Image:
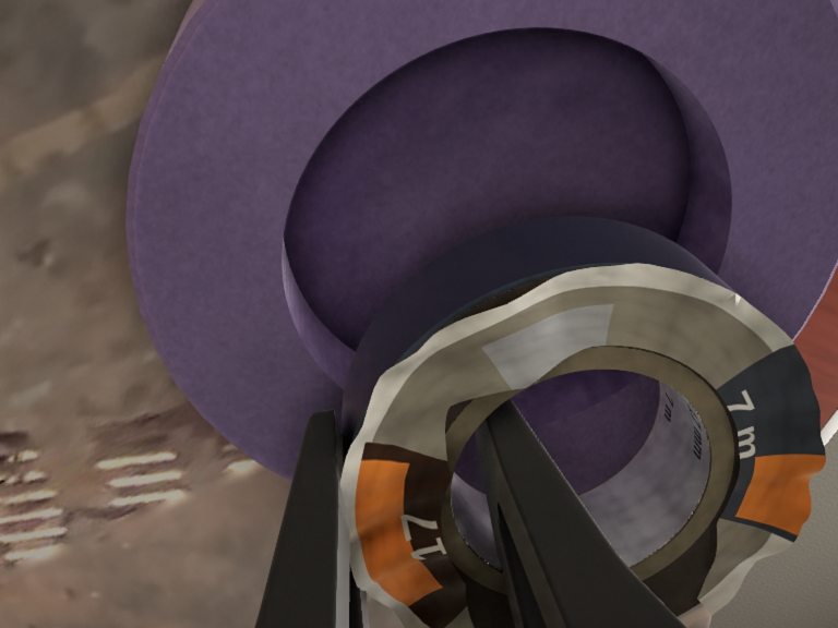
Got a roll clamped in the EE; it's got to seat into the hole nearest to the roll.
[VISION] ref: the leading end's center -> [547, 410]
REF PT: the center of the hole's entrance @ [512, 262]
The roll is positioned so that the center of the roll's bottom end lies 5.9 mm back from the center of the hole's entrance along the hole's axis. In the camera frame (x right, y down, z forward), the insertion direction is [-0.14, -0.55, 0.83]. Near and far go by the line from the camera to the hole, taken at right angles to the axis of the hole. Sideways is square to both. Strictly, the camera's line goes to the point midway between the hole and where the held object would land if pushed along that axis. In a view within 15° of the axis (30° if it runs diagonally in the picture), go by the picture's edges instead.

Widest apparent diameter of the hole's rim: 464 px
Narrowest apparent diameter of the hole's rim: 388 px
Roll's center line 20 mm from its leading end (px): [587, 496]
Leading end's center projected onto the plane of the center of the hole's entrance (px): [537, 386]
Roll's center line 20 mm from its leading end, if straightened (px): [591, 511]
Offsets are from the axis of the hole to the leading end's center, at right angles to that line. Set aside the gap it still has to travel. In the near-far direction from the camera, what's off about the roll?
It's too far from the camera.
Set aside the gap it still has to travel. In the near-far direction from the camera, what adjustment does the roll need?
Move it nearer the camera.
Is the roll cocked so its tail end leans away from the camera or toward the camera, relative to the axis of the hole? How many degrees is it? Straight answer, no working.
Toward, 7.9°
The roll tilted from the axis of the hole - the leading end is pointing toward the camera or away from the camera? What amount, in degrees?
Away, 7.9°
